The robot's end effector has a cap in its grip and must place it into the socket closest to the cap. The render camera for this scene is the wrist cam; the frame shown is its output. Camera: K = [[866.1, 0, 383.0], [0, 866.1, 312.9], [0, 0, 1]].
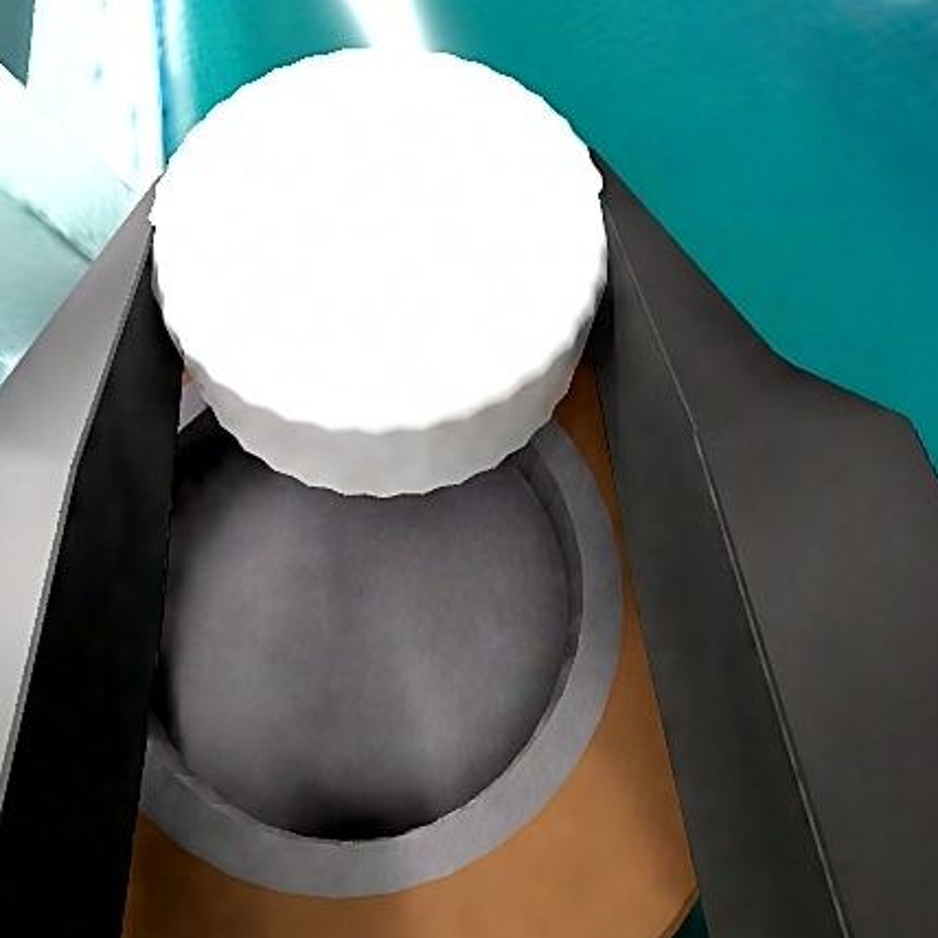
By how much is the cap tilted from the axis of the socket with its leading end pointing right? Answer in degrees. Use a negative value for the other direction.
0
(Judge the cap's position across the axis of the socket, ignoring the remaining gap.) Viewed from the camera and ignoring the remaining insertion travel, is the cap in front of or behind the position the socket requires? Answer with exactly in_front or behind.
behind
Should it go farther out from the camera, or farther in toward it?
Farther in toward the camera, 20.9 mm.
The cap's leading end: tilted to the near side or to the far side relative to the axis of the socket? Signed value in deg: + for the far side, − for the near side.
0
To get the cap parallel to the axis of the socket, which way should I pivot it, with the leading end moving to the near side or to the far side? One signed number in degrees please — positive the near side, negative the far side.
0
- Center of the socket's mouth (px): (344, 567)
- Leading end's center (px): (383, 305)
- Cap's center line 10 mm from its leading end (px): (379, 245)
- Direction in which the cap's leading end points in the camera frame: [0.04, 0.49, 0.87]
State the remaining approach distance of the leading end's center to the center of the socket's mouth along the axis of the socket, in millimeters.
Hard to tell when looking along the axis: probably 4 to 15 mm. A side view would help.
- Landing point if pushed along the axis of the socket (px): (387, 353)
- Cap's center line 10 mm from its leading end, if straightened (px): (379, 244)
